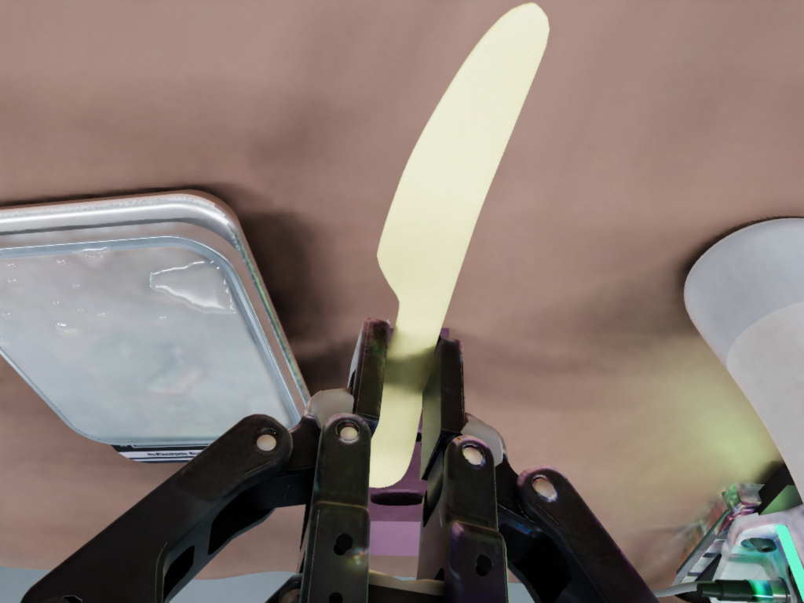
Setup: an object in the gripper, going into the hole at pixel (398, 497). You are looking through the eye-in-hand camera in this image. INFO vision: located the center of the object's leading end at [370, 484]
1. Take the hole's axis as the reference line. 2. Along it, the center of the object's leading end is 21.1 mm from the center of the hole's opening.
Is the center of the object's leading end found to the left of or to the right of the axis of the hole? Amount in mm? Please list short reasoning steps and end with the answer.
Leading end at [370, 484], hole at [398, 497]
Gap along the axis ≈ 21.1 mm
Pushed straight in, it lands at [375, 510]
Its miss has a component of 24.4 px to the left
Scale that way ≈ 2.42 px/mm
Offset = 24.4 / 2.42 = 10.1 mm
Answer: Left, 10.1 mm

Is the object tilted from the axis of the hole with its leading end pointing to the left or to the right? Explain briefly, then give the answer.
Leading end at [370, 484]
50 mm back along its center line: [396, 401]
If it were straight, that would be at [356, 408]
The difference has a component of 41.3 px to the right
At about 3.07 px/mm, that's 41.3 / 3.07 = 13.5 mm
Its back end leans asin(13.5 / 50) = 16° that way, so its leading end points to the left
Answer: Left

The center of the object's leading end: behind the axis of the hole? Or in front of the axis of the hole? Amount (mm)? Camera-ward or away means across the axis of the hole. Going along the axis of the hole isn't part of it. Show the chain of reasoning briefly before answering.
Leading end at [370, 484], hole at [398, 497]
Gap along the axis ≈ 21.1 mm
Pushed straight in, it lands at [375, 510]
Its miss has a component of 8.2 px toward the viewer
Scale that way ≈ 2.28 px/mm
Offset = 8.2 / 2.28 = 3.6 mm
Answer: In front, 3.6 mm

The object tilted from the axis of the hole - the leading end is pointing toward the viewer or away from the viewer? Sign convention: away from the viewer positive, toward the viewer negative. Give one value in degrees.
-1

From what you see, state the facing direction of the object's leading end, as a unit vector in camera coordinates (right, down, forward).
[-0.21, 0.75, 0.63]

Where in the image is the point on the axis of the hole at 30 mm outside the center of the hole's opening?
[393, 459]

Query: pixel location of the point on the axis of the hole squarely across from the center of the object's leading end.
[394, 471]

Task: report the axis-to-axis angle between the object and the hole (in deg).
16°
